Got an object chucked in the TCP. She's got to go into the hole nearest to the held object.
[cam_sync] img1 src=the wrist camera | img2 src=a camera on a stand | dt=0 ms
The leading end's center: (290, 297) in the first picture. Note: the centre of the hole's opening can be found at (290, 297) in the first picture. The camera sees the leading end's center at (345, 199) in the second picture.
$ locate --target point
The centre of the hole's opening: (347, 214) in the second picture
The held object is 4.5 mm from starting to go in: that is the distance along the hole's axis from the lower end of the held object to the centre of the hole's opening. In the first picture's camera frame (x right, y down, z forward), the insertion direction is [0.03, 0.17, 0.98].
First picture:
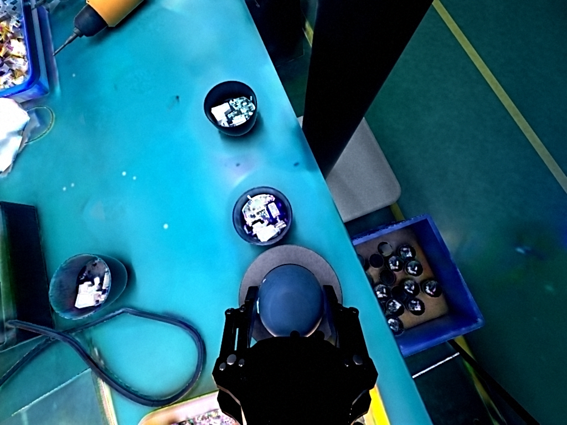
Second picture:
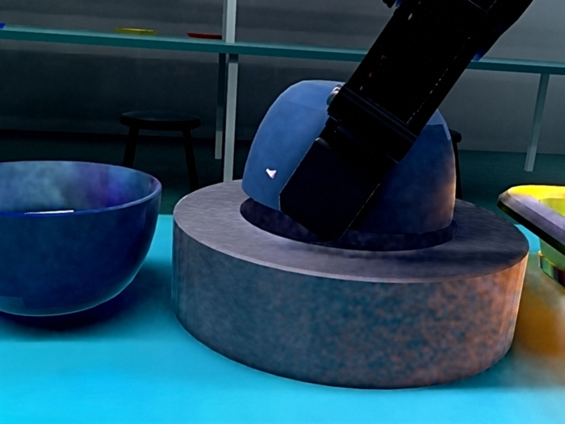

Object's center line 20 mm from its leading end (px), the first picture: (291, 306)
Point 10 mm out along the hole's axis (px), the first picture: (290, 300)
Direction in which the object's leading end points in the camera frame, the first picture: [0.01, 0.10, 0.99]
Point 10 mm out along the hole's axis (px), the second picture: (351, 181)
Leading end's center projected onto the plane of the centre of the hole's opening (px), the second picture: (344, 214)
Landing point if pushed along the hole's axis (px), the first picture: (290, 296)
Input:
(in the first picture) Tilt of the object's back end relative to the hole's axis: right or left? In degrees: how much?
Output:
1 deg right
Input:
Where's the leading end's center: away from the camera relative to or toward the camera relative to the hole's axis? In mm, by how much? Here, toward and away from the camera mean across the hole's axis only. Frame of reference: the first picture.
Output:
1 mm toward
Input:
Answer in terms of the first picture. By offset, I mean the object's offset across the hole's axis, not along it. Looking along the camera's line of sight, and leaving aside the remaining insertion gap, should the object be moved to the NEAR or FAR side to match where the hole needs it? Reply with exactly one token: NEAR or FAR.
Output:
FAR
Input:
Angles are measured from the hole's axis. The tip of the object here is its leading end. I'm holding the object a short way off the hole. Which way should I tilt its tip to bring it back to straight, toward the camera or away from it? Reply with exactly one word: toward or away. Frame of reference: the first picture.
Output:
away
